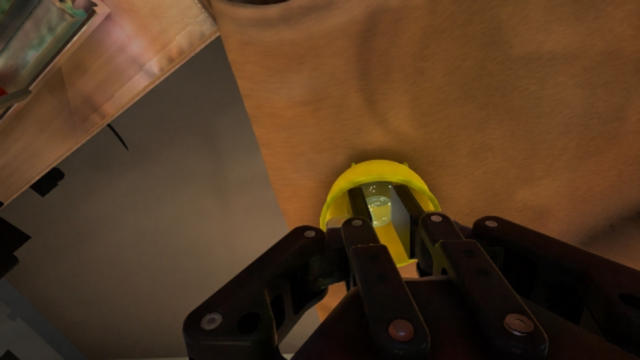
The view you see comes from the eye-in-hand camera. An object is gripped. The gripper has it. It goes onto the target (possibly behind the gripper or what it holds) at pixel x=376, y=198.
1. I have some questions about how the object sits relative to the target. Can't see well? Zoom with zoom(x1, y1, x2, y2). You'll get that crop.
zoom(330, 160, 430, 260)
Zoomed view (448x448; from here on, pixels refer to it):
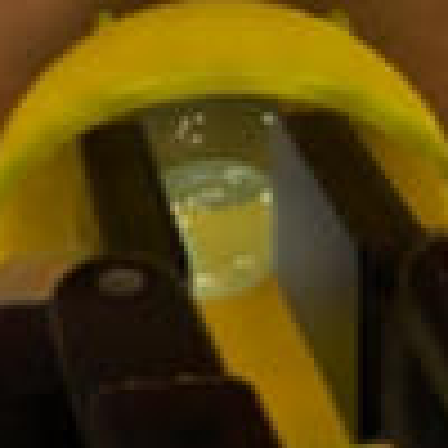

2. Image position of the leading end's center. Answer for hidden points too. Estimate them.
(201, 216)

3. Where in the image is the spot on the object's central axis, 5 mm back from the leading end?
(209, 245)

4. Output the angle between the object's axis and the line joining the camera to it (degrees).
42.9°

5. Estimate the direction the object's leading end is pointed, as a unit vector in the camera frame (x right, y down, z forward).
[-0.05, -0.59, 0.80]

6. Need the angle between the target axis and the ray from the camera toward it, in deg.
35.6°

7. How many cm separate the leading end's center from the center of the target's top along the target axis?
0.56 cm

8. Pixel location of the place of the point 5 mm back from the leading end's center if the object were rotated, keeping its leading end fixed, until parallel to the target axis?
(203, 242)

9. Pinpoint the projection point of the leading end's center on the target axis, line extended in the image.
(212, 197)

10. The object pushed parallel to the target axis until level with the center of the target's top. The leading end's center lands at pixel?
(198, 189)

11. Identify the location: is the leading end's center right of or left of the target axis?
left

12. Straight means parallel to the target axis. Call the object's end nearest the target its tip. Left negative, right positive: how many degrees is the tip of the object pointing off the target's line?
-6.6°

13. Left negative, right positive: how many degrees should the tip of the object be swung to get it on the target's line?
6.6°

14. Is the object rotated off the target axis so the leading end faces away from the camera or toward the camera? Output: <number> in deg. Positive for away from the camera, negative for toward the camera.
-5.2

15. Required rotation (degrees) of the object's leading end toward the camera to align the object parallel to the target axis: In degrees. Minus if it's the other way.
-5.2

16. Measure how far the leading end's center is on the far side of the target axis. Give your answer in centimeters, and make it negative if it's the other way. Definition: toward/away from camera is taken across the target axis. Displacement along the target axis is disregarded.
0.27
